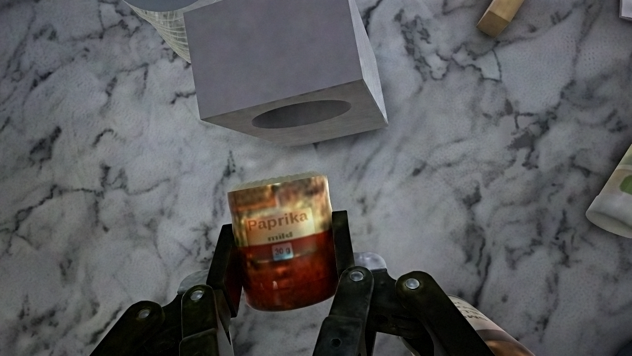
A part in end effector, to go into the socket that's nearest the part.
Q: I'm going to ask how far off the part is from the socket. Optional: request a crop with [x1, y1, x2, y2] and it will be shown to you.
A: [120, 26, 450, 356]
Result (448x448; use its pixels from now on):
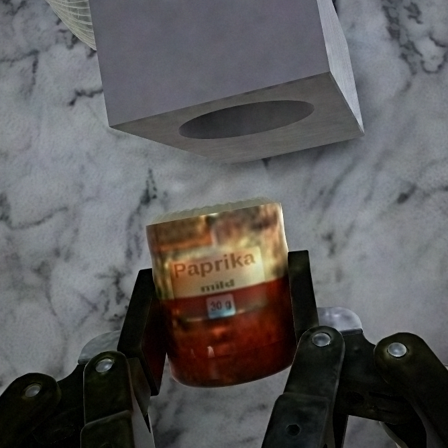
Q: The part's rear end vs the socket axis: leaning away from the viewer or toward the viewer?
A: away
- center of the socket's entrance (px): (246, 121)
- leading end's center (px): (211, 204)
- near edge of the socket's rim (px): (247, 103)
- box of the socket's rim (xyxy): [178, 100, 314, 138]
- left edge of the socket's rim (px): (178, 132)
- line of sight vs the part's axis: 88°
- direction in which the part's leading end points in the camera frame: [-0.18, -0.98, 0.01]
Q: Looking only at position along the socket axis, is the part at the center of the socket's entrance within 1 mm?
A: no
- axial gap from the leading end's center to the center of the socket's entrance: 25.8 mm
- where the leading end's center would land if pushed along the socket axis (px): (198, 129)
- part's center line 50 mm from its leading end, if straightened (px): (238, 356)
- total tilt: 3°
